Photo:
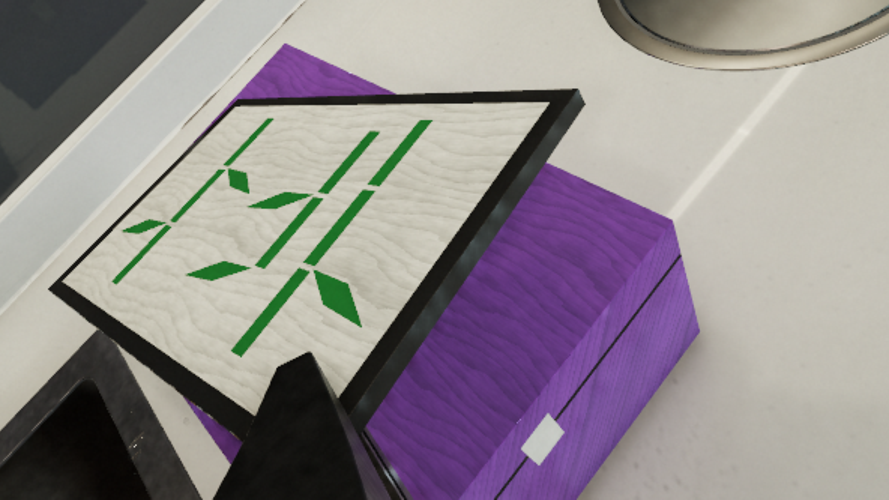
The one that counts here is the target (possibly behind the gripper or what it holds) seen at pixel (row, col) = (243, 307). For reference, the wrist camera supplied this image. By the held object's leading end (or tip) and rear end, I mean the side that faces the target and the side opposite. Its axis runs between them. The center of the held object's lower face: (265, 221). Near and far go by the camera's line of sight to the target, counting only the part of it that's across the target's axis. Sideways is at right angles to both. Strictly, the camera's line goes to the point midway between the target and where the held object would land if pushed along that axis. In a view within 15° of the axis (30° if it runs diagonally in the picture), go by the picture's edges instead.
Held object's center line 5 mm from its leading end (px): (257, 212)
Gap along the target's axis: 41.4 mm
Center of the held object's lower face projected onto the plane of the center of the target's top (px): (322, 273)
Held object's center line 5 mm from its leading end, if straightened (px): (257, 214)
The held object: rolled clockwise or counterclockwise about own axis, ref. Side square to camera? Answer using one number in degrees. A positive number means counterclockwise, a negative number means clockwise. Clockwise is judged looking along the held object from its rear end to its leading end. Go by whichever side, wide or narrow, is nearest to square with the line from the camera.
18
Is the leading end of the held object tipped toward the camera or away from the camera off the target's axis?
Toward
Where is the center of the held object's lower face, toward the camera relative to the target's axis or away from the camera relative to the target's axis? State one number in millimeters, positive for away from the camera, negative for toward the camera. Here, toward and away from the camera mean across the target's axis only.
-17.0
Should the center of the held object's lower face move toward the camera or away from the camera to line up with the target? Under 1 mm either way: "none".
Away
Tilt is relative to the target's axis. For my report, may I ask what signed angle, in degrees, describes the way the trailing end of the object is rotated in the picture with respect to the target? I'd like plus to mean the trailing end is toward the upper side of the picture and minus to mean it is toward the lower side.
+7°
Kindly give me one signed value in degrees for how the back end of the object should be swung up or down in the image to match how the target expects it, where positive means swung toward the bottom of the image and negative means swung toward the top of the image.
+7°
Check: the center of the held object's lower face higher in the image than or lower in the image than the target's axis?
Lower
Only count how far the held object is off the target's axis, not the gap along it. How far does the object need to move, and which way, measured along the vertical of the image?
4.6 mm toward the top
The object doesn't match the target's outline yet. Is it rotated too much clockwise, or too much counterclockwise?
It's rotated too much counterclockwise.
